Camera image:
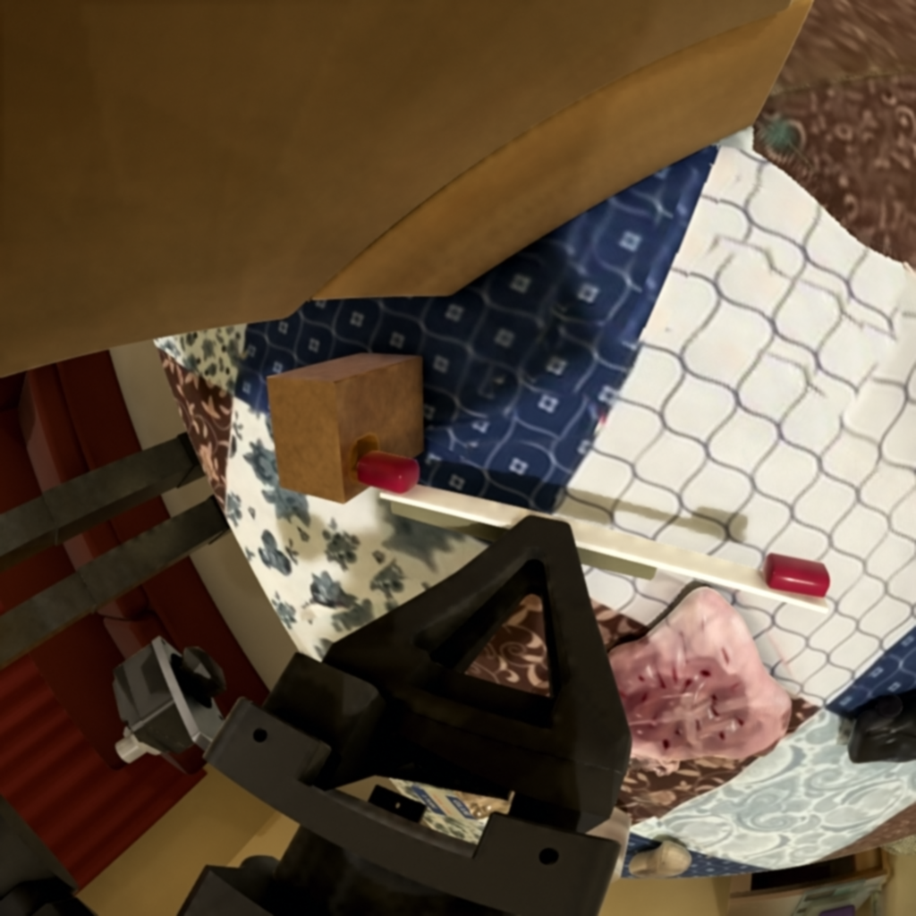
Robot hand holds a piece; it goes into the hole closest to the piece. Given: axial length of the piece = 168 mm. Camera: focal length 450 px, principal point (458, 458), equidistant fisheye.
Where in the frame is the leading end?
(365, 465)
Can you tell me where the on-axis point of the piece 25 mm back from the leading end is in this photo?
(424, 481)
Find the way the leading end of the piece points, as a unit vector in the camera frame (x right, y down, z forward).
[-0.91, -0.21, 0.36]
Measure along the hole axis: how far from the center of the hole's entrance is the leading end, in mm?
4.1 mm
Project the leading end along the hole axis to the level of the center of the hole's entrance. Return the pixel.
(356, 464)
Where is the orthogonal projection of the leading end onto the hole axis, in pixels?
(373, 459)
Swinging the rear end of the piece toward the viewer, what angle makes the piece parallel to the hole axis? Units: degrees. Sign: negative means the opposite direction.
+1
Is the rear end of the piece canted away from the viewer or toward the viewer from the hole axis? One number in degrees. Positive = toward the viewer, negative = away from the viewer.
-1
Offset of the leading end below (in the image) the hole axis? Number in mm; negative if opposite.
+2.8
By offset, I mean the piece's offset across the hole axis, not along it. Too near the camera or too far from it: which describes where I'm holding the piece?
Too near the camera.
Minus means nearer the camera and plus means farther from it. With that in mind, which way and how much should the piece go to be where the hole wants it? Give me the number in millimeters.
+4.6 mm
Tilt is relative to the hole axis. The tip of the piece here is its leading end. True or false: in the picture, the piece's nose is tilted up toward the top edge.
True
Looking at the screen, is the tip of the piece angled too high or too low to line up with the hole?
Too high
